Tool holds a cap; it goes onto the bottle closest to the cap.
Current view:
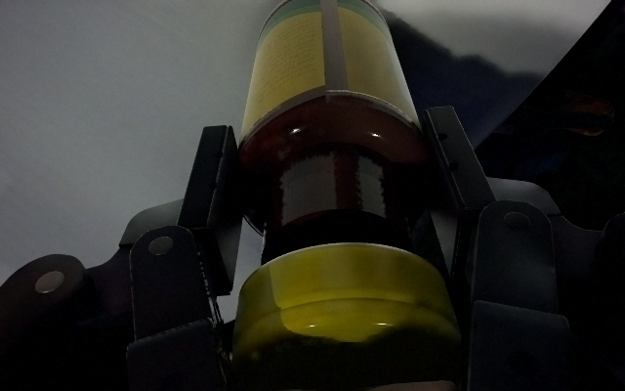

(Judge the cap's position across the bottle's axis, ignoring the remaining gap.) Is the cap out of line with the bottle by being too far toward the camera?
Yes
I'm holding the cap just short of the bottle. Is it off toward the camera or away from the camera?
It's off toward the camera.
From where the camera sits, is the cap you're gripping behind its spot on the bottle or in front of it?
In front
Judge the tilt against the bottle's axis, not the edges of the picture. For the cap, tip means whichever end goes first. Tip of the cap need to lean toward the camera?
No
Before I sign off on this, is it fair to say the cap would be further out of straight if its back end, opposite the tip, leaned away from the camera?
Yes
